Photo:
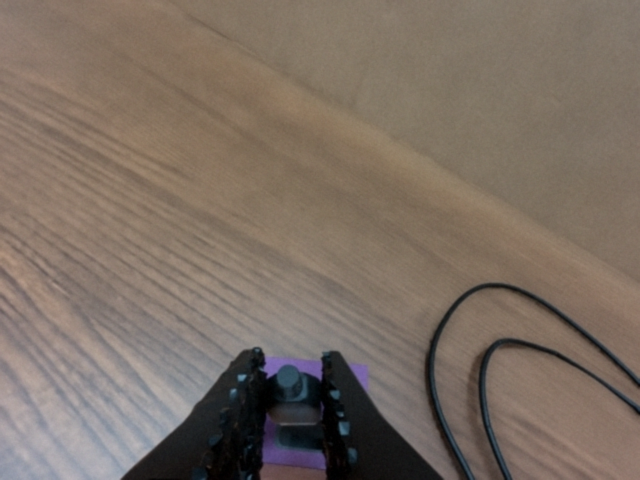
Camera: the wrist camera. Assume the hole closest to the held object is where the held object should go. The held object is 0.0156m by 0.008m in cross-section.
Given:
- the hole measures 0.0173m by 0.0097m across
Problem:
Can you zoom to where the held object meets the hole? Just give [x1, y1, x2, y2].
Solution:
[240, 310, 400, 470]
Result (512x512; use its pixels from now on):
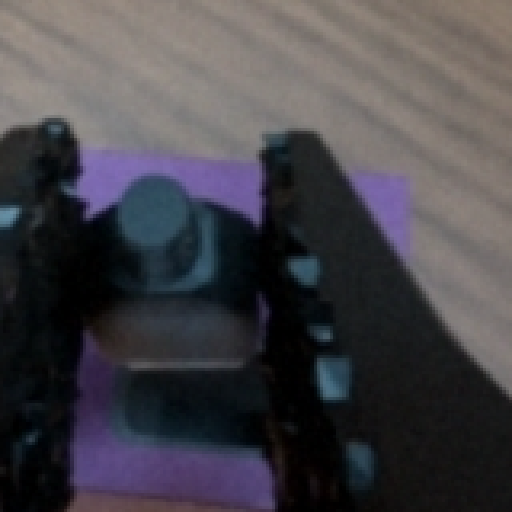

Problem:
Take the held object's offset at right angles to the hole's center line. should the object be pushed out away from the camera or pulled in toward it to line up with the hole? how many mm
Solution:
pulled in toward the camera, 1.7 mm

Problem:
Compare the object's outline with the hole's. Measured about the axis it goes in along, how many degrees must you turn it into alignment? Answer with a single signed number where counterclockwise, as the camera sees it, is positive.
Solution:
-7 degrees

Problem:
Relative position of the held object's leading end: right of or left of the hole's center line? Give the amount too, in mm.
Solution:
Left, 0.5 mm

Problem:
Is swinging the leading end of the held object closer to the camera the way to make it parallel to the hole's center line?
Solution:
Yes

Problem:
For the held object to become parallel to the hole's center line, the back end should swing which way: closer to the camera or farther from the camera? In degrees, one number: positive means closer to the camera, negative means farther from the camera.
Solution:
-5

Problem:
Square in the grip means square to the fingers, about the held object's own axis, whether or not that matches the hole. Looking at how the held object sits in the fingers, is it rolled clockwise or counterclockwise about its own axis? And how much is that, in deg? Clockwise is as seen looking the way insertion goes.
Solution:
Clockwise, 2 degrees

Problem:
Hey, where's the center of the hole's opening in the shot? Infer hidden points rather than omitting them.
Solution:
(204, 392)

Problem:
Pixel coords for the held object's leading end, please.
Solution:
(187, 344)

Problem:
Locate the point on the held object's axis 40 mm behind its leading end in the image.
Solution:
(156, 223)

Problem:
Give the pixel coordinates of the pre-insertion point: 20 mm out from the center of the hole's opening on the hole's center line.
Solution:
(190, 333)

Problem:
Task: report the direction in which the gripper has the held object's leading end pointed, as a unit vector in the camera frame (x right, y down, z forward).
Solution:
[0.01, 0.65, 0.76]

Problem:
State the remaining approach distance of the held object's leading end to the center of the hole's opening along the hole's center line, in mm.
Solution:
Can't tell exactly from nearly end-on: about 7 to 22 mm. A look from the side would settle it.

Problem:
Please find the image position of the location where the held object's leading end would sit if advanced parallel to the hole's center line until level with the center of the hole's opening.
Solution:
(196, 378)

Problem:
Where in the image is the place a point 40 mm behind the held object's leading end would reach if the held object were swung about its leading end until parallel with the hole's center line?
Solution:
(145, 179)
